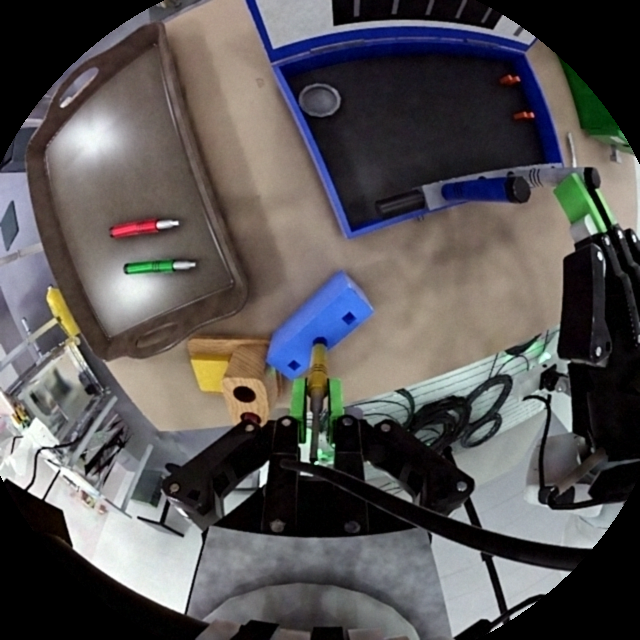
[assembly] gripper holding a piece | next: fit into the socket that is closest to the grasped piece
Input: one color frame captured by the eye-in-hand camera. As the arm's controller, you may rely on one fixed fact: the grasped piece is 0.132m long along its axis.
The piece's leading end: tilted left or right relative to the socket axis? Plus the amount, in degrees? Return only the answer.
right, 3 deg
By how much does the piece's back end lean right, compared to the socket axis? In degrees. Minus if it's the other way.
-3
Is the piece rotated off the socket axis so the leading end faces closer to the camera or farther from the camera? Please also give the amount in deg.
farther, 10 deg
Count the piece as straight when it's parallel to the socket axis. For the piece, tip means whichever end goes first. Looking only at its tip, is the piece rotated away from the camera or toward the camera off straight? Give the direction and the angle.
Away from the camera, 10°
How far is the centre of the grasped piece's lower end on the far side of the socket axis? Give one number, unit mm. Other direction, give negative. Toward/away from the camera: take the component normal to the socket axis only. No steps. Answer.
0
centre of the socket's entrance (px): [320, 343]
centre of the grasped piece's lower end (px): [320, 346]
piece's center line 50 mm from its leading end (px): [318, 374]
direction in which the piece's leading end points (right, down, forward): [0.02, -0.29, 0.96]
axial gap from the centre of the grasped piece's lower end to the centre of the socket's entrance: 6 mm
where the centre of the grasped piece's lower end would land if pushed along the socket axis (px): [319, 343]
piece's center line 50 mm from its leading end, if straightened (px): [322, 383]
